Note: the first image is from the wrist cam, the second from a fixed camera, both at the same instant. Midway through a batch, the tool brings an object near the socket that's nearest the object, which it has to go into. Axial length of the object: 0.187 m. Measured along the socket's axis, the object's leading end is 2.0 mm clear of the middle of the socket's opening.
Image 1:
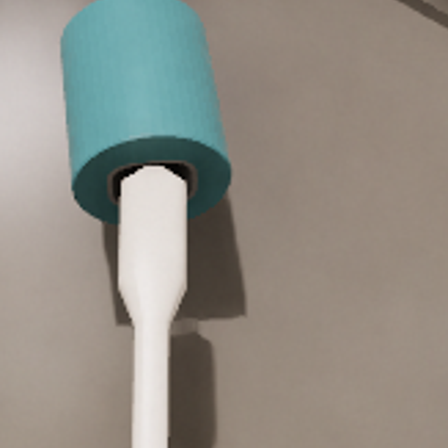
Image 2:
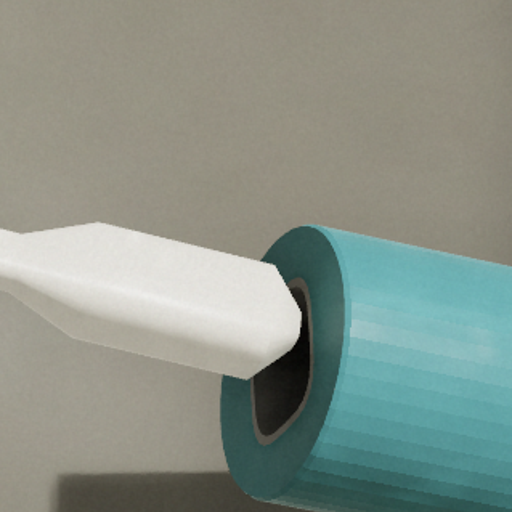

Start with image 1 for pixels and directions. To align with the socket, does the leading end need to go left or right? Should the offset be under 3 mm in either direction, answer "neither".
neither
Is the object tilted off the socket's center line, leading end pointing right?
Yes
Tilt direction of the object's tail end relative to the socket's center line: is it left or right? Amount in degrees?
7.1 deg left
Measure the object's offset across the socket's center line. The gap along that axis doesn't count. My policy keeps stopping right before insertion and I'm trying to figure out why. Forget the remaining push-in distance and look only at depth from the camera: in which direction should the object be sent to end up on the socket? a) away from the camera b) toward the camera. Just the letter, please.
a
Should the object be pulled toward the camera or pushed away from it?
pushed
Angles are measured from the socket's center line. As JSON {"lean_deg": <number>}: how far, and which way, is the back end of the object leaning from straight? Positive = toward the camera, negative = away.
{"lean_deg": -6.6}
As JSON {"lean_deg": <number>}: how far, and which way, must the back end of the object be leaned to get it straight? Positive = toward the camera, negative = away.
{"lean_deg": 6.6}
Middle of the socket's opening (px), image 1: [152, 184]
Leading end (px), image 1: [153, 170]
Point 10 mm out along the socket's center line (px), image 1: [157, 225]
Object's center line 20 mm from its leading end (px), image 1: [152, 265]
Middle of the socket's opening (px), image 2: [281, 361]
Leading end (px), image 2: [294, 330]
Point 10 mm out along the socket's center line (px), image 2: [199, 344]
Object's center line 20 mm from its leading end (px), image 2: [120, 288]
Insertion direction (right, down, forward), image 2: [0.90, 0.18, 0.40]
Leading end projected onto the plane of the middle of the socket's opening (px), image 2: [310, 333]
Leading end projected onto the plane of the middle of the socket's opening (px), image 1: [152, 162]
